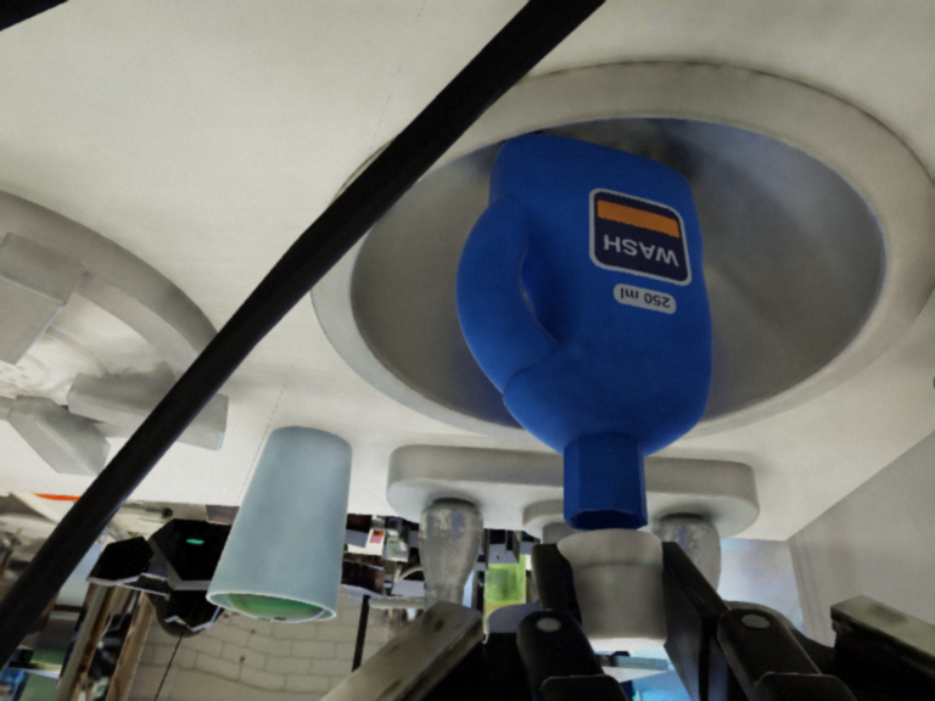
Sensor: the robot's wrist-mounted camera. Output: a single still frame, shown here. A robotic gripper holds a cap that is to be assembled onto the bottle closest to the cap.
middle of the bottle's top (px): (605, 521)
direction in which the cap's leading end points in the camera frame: [0.00, -0.84, 0.54]
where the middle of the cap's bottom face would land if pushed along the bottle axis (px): (607, 529)

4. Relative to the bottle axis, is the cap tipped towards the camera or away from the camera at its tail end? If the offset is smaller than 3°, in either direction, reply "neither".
neither
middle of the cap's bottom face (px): (608, 543)

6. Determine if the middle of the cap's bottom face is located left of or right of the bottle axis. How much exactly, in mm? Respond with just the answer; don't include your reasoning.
right, 0.3 mm

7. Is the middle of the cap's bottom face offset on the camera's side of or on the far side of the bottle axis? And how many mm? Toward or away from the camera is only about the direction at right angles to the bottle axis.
far side, 5.9 mm
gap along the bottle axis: 3.6 mm

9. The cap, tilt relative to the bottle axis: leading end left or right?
left
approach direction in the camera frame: [0.08, -0.84, 0.54]
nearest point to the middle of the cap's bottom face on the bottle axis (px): (606, 536)
